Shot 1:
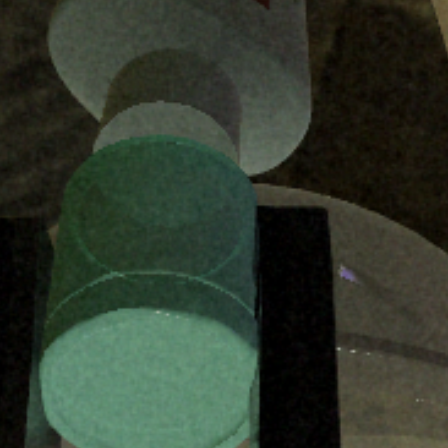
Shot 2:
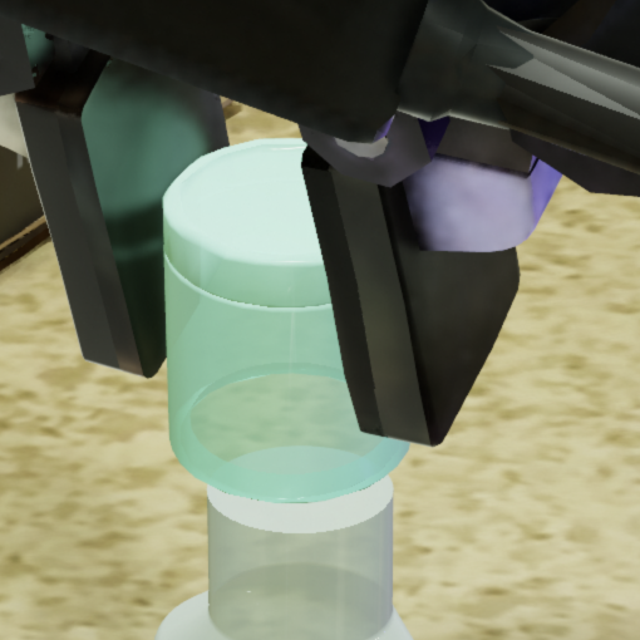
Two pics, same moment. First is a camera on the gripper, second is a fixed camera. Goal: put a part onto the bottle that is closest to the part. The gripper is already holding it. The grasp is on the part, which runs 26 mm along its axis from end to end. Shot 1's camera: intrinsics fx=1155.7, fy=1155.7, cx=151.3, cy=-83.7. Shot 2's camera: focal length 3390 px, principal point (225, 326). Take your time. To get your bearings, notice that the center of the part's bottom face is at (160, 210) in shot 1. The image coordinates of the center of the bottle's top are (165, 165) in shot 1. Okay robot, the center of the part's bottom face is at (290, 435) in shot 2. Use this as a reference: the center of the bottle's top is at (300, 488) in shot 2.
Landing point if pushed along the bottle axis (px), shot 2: (291, 496)
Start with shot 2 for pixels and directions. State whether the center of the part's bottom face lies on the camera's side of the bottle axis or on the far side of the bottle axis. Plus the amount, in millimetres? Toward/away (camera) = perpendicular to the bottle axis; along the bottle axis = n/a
Camera's side, 1.6 mm
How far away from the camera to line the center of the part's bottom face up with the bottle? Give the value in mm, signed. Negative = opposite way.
1.6
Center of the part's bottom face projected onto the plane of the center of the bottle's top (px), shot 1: (165, 178)
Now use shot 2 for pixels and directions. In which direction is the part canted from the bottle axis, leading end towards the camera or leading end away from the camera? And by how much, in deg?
Away, 7°
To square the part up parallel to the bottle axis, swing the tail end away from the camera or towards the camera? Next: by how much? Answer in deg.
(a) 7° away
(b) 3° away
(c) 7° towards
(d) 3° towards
a
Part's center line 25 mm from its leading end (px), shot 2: (288, 202)
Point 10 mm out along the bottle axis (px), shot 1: (157, 216)
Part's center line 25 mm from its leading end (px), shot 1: (153, 390)
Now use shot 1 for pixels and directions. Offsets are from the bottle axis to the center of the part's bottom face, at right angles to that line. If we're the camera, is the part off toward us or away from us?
away from us
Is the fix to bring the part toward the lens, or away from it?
Toward the lens, 1.8 mm.
